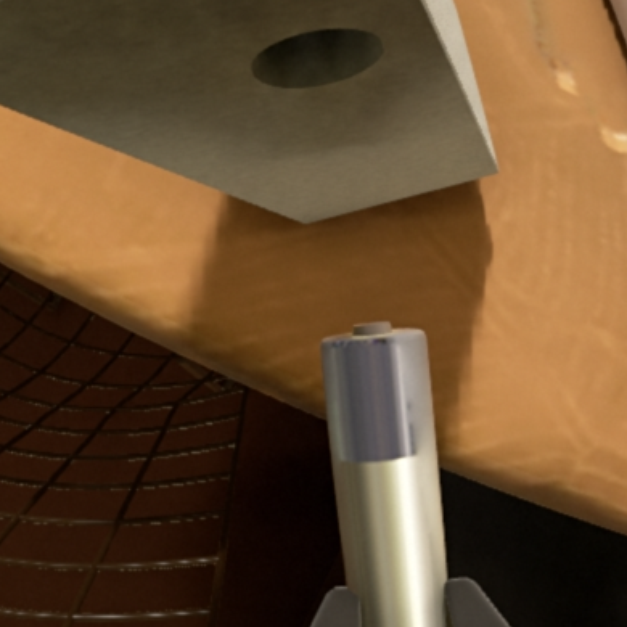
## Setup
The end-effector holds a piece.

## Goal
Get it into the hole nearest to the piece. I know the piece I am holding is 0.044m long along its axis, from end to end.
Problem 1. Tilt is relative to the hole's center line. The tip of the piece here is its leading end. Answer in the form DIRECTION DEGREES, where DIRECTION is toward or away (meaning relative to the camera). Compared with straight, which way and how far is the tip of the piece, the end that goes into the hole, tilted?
toward 6
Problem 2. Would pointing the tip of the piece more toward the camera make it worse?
Yes
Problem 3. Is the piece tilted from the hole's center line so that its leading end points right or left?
right
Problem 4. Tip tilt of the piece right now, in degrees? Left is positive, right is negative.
-7°
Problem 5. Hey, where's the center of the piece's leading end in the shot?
(371, 323)
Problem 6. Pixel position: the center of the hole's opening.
(317, 59)
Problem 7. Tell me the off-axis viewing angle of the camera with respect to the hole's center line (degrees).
65°
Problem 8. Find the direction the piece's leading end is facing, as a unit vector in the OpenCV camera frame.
[-0.09, -0.99, 0.06]
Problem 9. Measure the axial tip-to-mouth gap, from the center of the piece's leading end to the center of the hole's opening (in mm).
28 mm
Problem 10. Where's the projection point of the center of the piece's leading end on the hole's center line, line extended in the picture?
(371, 323)
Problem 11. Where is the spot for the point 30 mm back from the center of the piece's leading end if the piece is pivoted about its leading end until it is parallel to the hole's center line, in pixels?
(435, 612)
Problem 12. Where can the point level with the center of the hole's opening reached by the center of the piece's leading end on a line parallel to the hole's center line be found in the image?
(318, 61)
